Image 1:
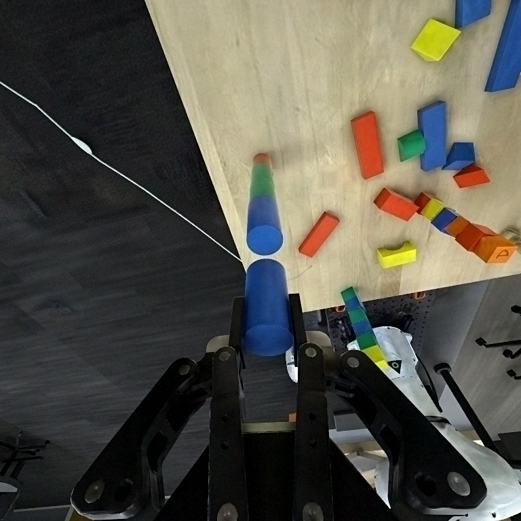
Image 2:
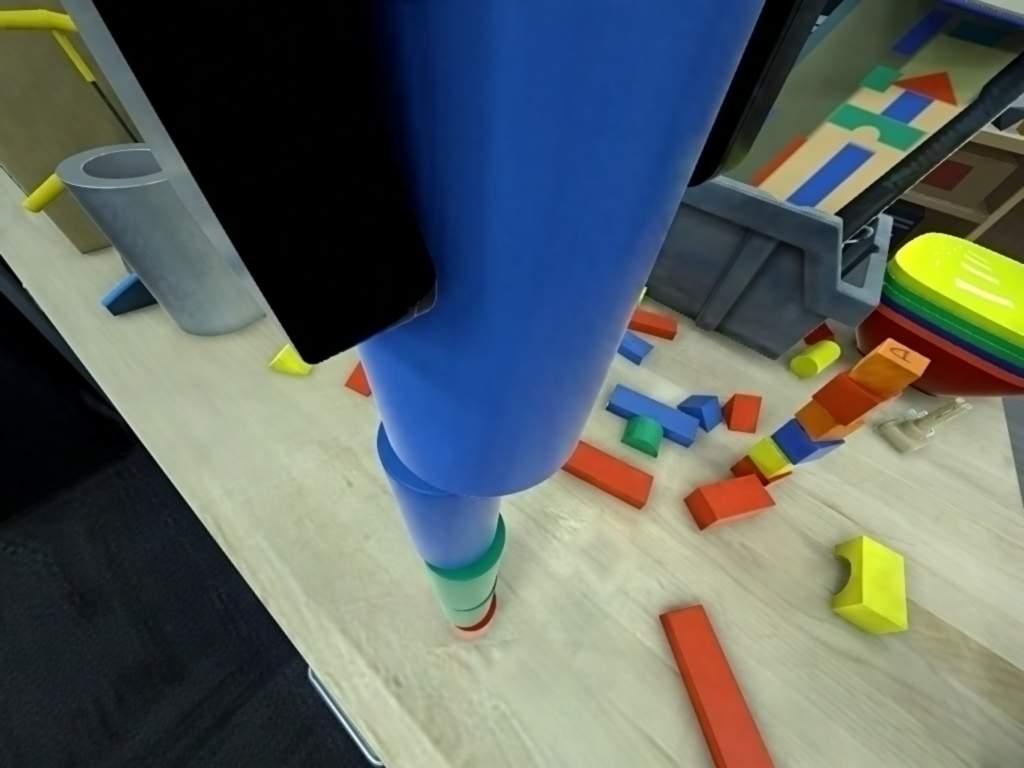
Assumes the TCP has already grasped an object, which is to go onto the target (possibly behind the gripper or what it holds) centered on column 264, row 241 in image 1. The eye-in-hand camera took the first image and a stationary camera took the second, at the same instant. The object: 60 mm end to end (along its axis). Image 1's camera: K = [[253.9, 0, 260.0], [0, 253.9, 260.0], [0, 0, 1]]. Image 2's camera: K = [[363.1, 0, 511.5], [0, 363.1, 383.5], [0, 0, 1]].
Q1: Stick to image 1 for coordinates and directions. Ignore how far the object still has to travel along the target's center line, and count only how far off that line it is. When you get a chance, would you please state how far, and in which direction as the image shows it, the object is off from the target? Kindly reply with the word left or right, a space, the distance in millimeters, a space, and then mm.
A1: left 0.7 mm

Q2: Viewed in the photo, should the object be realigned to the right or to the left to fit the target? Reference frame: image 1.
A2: Right

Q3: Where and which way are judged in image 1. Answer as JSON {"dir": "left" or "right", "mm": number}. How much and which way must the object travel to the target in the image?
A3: {"dir": "right", "mm": 0.7}

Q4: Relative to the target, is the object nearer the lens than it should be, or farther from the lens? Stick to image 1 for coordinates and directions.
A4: Farther
